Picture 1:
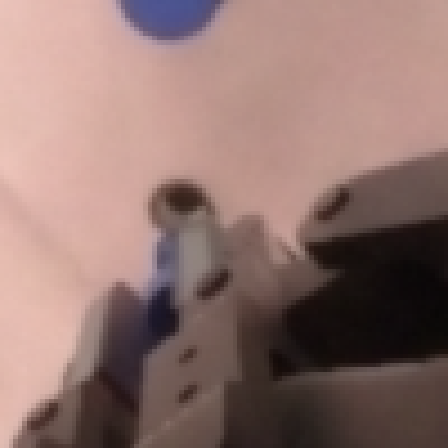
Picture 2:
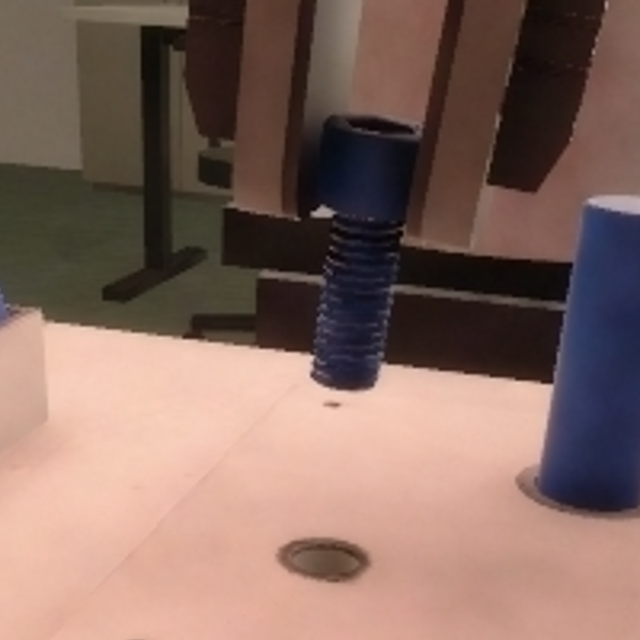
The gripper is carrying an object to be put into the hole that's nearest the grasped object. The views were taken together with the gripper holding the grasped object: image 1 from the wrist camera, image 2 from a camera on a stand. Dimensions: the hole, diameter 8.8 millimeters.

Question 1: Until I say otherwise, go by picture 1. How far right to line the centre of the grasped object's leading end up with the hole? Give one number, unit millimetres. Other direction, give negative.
-0.8
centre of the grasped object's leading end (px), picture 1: [178, 252]
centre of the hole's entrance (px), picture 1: [181, 209]
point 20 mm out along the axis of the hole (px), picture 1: [174, 246]
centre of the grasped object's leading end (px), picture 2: [343, 379]
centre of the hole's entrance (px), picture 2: [325, 558]
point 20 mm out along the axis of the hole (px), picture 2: [335, 409]
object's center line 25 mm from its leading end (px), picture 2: [377, 156]
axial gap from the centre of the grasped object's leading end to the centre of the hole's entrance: 23.8 mm
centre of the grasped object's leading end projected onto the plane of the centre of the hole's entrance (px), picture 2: [330, 560]
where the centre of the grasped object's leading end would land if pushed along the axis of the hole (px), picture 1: [186, 208]
